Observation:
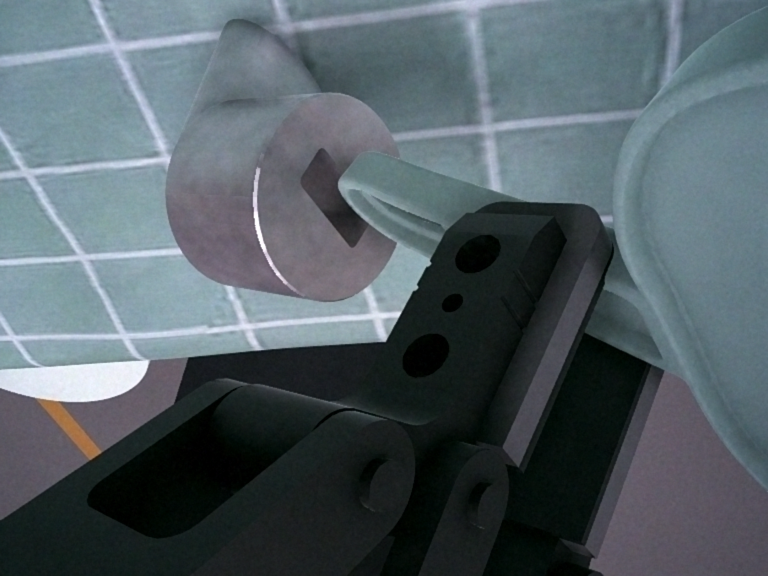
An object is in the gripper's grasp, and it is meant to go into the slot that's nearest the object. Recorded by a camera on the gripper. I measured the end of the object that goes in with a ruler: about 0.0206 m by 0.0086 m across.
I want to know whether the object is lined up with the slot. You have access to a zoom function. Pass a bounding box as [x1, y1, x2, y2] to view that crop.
[240, 50, 500, 310]
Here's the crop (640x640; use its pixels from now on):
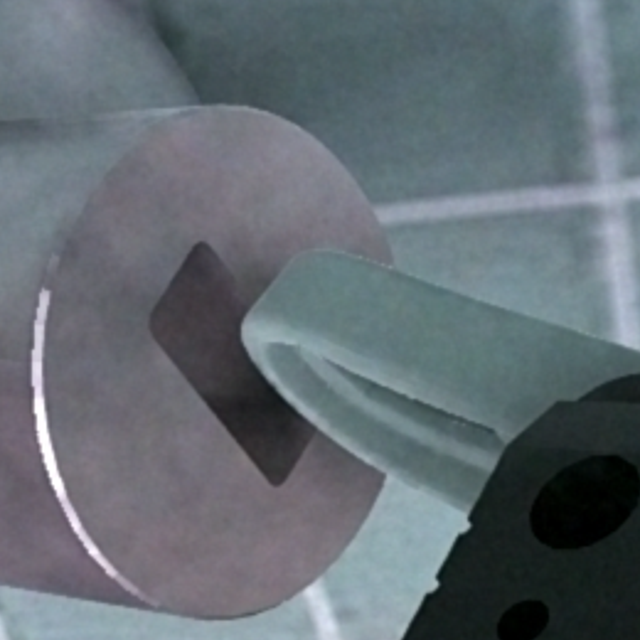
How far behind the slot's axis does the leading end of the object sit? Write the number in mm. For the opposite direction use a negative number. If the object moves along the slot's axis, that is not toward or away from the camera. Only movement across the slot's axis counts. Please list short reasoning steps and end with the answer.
Leading end at [285, 334], slot at [241, 367]
Gap along the axis ≈ 3.3 mm
Pushed straight in, it lands at [258, 333]
Its miss has a component of 16.0 px away from the viewer
Scale that way ≈ 8.35 px/mm
Offset = 16.0 / 8.35 = 1.9 mm
Final answer: 1.9
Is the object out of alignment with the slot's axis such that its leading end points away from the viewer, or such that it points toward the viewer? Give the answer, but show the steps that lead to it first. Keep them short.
Leading end at [285, 334]
20 mm back along its center line: [431, 390]
If it were straight, that would be at [465, 340]
The difference has a component of 25.3 px toward the viewer
At about 8.27 px/mm, that's 25.3 / 8.27 = 3.1 mm
Its rear end leans asin(3.1 / 20) = 9° that way, so its leading end points away from the viewer
Final answer: away
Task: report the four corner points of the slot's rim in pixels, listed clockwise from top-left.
[202, 234], [332, 407], [277, 493], [140, 322]
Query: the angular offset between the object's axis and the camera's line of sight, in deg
37°
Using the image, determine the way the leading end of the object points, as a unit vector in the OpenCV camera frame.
[-0.59, -0.31, 0.74]
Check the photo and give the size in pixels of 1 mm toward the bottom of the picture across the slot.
11.7
